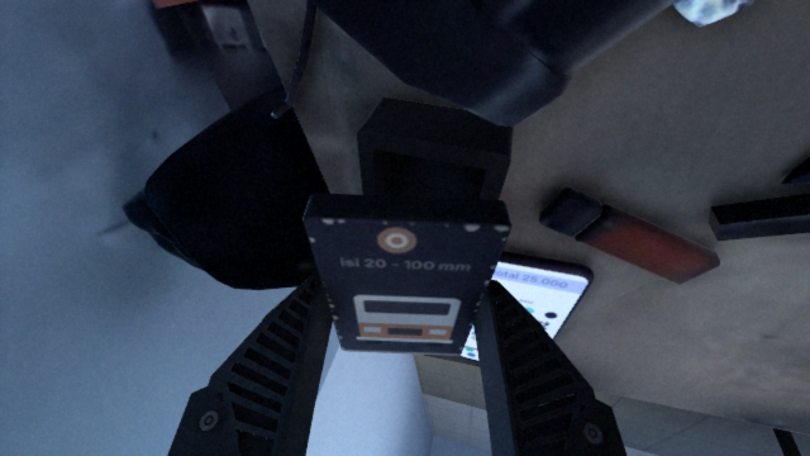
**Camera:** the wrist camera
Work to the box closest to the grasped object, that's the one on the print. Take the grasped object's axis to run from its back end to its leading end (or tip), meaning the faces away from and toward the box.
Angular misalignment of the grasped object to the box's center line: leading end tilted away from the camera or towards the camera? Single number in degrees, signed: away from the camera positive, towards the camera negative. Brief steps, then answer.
If it were straight, the grasped object would be seen about 59° from end-on
It's seen about 57° from end-on
Its back end leans 59 - 57 = 2° towards the camera, so its leading end points away from the camera
Final answer: 2
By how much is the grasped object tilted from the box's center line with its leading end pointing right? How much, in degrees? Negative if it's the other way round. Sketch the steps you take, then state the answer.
Leading end at (404, 284)
10 mm back along its center line: (403, 307)
If it were straight, that would be at (397, 306)
The difference has a component of 6.2 px right
At about 2.61 px/mm, that's 6.2 / 2.61 = 2.4 mm
Its back end leans asin(2.4 / 10) = 14° that way, so its leading end points left
Final answer: -14
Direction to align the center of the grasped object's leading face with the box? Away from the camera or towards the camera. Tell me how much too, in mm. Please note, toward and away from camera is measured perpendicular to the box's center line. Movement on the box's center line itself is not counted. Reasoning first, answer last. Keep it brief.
Leading end at (404, 284), box at (423, 227)
Gap along the axis ≈ 34.8 mm
Pushed straight on, it lands at (424, 224)
Its miss has a component of 3.6 px towards the camera
Scale that way ≈ 1.4 px/mm
Offset = 3.6 / 1.4 = 2.6 mm
Final answer: Away, 2.6 mm
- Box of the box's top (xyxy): [355, 127, 514, 294]
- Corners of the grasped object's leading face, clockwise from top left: (307, 192), (508, 200), (459, 337), (344, 333)
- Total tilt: 14°
